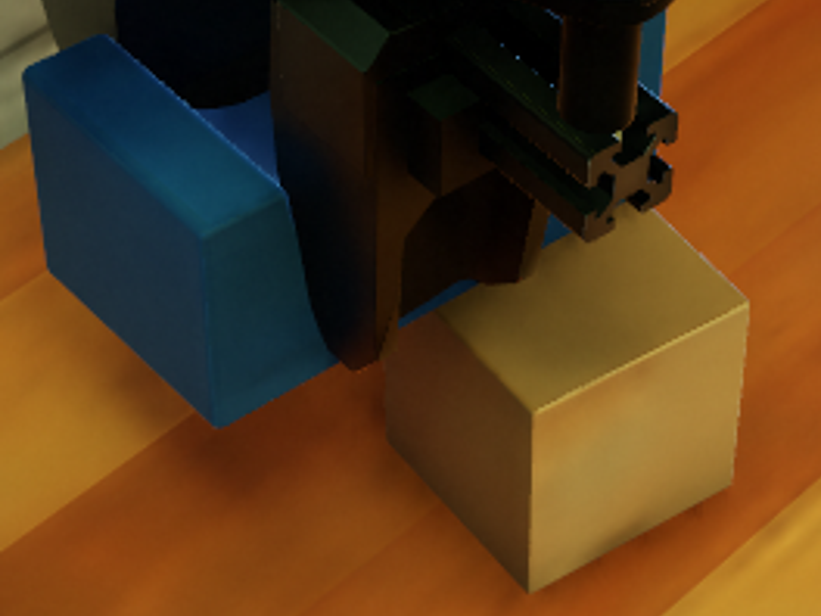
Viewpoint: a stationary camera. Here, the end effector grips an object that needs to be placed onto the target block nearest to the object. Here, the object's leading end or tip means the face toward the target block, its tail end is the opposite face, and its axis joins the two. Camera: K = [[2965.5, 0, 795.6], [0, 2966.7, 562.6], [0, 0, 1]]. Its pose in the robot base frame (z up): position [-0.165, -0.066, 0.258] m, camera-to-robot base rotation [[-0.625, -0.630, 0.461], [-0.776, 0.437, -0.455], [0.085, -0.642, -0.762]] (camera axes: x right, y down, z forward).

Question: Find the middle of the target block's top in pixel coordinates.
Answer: (564, 276)
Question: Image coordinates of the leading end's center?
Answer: (359, 229)
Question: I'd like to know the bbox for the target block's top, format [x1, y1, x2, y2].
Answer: [373, 148, 756, 416]
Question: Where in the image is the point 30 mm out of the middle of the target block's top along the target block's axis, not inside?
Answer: (572, 63)
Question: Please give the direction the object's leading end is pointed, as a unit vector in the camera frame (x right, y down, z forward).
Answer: [-0.10, 0.65, 0.76]
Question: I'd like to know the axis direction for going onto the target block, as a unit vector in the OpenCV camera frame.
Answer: [-0.08, 0.64, 0.76]
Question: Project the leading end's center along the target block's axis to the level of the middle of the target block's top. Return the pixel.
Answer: (359, 247)
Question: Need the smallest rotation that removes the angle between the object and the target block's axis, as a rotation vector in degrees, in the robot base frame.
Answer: [-1, 0, 0]
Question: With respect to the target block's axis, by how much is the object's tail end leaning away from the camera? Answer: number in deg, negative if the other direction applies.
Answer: 0.3
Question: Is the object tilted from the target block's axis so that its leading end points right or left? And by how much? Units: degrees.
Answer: 1.0 deg left
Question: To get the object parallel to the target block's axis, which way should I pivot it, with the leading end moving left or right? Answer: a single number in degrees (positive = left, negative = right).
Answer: -1.0
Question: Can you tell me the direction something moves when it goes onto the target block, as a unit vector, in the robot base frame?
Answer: [0.00, 0.00, -1.00]
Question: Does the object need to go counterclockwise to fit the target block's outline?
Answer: No
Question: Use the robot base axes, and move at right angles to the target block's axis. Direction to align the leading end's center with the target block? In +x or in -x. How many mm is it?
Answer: 16.0 mm -x
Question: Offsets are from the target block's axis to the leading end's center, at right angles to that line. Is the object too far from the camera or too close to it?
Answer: Too far from the camera, by 4.2 mm.
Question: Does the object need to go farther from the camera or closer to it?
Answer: Closer to the camera, by 4.2 mm.
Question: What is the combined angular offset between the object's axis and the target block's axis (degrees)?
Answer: 1.1
